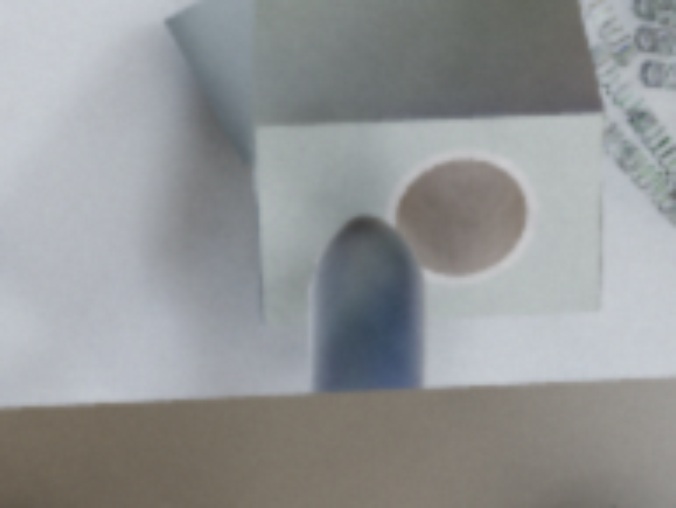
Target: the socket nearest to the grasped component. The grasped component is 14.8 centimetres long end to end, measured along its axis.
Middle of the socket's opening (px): [461, 218]
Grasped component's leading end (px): [366, 239]
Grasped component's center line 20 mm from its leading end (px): [367, 328]
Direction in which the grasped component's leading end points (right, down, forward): [-0.04, -0.33, 0.94]
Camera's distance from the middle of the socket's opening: 27.3 cm
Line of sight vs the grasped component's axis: 28°
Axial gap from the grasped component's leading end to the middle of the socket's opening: 3.3 mm
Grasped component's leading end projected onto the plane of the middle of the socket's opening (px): [365, 223]

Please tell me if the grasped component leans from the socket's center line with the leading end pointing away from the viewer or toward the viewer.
Away

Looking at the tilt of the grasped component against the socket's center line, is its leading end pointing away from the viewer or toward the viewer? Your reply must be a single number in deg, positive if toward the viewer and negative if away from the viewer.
-5

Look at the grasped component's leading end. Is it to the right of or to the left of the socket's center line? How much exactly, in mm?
11.2 mm left

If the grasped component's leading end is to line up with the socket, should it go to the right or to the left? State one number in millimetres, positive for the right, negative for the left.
11.2
